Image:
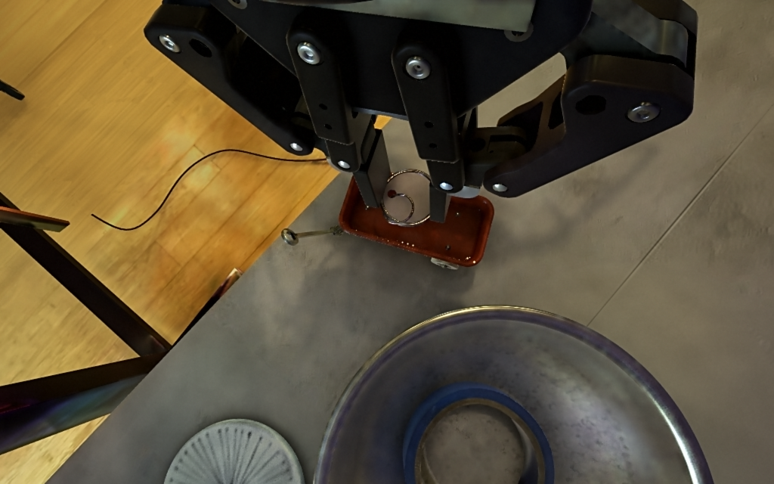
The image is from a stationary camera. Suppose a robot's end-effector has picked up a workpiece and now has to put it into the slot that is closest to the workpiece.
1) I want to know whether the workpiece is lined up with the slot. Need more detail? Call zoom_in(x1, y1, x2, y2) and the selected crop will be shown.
zoom_in(310, 130, 560, 380)
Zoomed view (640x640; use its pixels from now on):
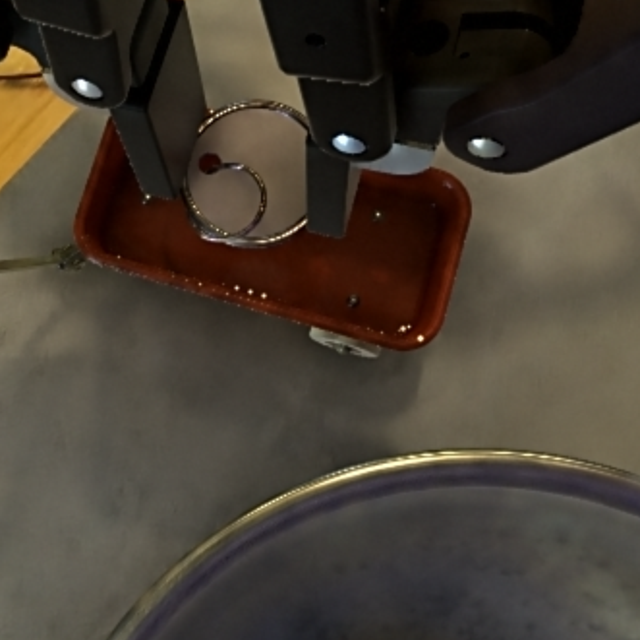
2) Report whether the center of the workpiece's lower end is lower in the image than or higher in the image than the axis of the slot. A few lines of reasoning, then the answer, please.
Lower end at (250, 176), slot at (270, 216)
Gap along the axis ≈ 59.4 mm
Pushed straight in, it lands at (253, 242)
Its miss has a component of 26.3 px down in the image
Scale that way ≈ 3.7 px/mm
Offset = 26.3 / 3.7 = 7.1 mm
Final answer: lower
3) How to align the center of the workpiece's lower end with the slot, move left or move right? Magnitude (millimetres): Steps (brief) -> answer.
Lower end at (250, 176), slot at (270, 216)
Gap along the axis ≈ 59.4 mm
Pushed straight in, it lands at (253, 242)
Its miss has a component of 16.8 px left
Scale that way ≈ 3.8 px/mm
Offset = 16.8 / 3.8 = 4.4 mm
Final answer: right, 4.4 mm
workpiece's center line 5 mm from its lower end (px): (248, 166)
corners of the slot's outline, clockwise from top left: (125, 95), (468, 185), (426, 346), (75, 246)
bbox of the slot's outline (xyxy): [75, 95, 468, 346]
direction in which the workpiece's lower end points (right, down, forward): [0.12, 0.29, 0.95]
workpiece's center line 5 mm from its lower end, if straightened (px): (250, 169)
